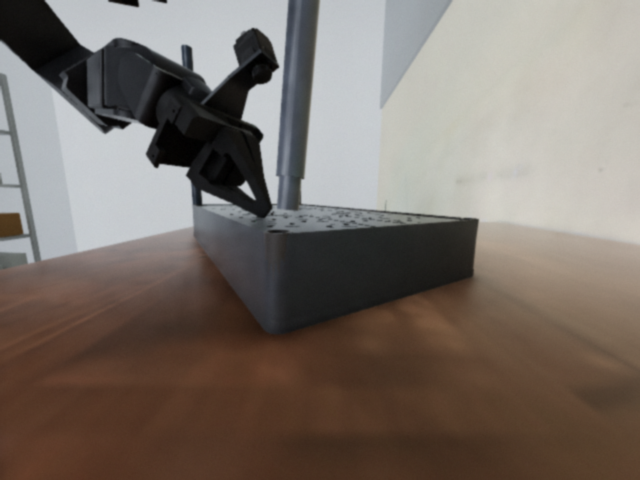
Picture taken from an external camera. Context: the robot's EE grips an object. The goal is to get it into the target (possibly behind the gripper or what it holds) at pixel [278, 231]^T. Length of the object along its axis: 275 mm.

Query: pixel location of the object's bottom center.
(287, 209)
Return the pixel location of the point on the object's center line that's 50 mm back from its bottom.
(295, 116)
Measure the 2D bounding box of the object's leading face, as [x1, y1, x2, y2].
[276, 208, 298, 210]
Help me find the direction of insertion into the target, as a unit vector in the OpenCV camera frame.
[-0.02, 0.98, 0.18]
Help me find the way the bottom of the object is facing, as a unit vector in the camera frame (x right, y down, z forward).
[-0.10, 0.98, 0.15]
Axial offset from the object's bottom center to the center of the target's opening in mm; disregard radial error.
12.4 mm
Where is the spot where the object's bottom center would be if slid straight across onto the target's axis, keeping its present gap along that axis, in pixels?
(278, 209)
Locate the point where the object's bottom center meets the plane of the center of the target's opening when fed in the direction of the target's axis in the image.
(287, 231)
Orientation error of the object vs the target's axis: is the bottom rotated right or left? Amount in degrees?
Left, 5 degrees
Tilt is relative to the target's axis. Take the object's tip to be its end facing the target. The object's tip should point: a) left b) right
b
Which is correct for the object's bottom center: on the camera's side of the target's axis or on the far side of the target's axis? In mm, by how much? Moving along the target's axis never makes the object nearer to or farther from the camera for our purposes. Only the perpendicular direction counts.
Can't tell exactly from this view: somewhere between 3.0 mm to the camera's side and 14.0 mm to the far side. A closer look or another angle would help.
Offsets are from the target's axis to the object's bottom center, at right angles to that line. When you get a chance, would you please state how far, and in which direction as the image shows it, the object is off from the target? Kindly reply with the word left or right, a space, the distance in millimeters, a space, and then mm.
right 5.3 mm
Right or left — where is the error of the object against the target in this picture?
Right
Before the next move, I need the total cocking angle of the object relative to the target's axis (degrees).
5 degrees
